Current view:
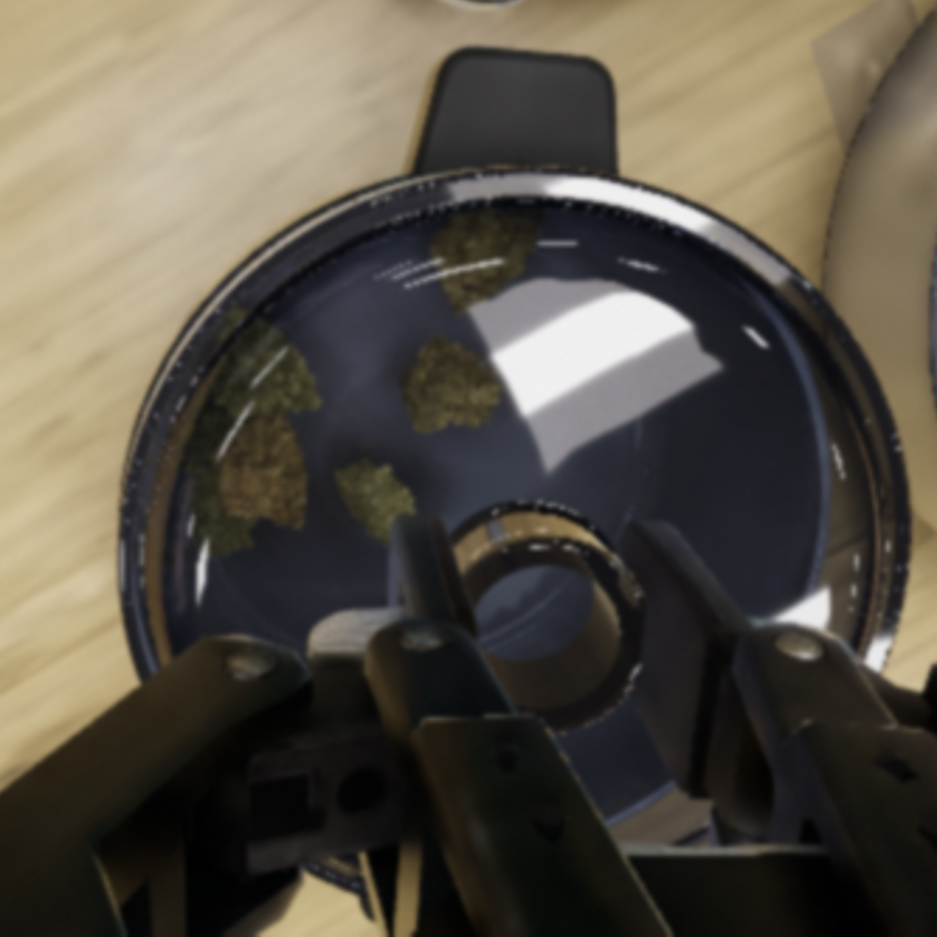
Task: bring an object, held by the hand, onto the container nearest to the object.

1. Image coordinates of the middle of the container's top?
[491, 544]
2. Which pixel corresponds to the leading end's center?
[511, 568]
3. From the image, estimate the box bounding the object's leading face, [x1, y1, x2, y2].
[119, 169, 904, 910]
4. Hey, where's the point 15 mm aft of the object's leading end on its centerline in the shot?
[527, 603]
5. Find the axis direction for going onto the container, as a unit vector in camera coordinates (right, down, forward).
[-0.14, -0.25, 0.96]
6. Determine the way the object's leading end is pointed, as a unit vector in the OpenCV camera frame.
[-0.01, -0.23, 0.97]
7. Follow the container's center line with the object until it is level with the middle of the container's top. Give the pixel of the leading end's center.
[489, 539]
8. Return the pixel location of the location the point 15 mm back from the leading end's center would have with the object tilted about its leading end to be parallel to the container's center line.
[541, 605]
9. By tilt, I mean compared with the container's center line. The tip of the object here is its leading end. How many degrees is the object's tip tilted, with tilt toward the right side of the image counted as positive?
8°
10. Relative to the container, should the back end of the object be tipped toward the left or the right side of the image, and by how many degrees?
Toward the right side, 8 degrees
